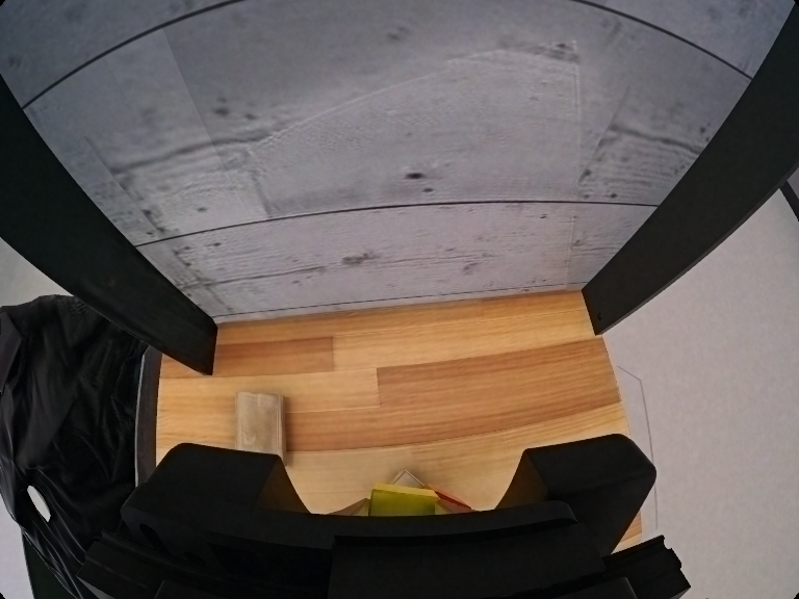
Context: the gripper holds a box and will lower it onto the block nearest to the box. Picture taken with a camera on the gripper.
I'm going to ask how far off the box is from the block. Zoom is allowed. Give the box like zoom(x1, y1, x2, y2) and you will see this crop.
zoom(310, 359, 550, 599)
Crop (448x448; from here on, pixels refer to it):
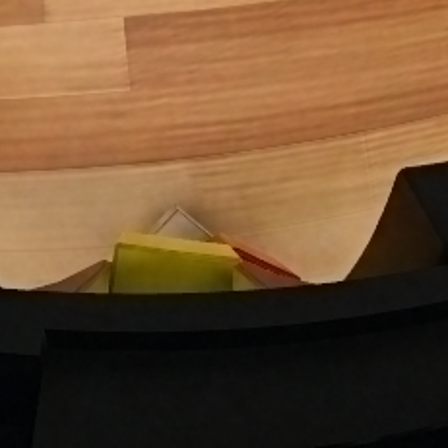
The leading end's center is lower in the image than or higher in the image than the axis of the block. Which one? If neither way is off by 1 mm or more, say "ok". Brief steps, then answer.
Leading end at (169, 290), block at (235, 319)
Gap along the axis ≈ 3.6 mm
Pushed straight on, it lands at (169, 287)
Its miss has a component of 33.7 px toward the top of the picture
Scale that way ≈ 3.39 px/mm
Offset = 33.7 / 3.39 = 9.9 mm
=> higher
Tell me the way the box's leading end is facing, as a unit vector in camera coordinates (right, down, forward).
[0.00, 0.43, 0.90]
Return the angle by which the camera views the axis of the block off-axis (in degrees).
15
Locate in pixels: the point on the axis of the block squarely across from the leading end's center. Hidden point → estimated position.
(236, 322)
